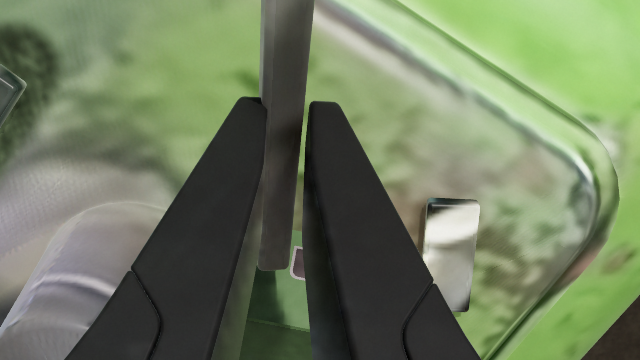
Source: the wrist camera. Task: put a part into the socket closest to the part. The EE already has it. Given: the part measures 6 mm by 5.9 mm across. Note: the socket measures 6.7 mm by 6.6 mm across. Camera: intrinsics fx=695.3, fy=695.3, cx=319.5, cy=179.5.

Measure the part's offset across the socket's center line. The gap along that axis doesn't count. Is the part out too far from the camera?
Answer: No
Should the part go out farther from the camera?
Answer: Yes
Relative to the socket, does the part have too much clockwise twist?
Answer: No.
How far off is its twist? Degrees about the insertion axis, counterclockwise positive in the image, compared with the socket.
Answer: +15
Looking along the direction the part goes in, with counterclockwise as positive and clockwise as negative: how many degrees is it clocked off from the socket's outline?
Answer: 15°
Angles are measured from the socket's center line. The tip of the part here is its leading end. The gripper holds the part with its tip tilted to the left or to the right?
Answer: The tip is tilted to the right.
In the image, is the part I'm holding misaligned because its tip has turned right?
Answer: Yes
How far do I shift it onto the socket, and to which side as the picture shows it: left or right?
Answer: 7.6 mm to the right
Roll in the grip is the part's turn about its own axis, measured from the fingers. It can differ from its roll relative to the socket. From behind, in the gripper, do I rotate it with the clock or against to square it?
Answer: with
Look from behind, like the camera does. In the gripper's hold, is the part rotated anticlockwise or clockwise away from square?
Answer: It's rotated anticlockwise by 7 degrees.
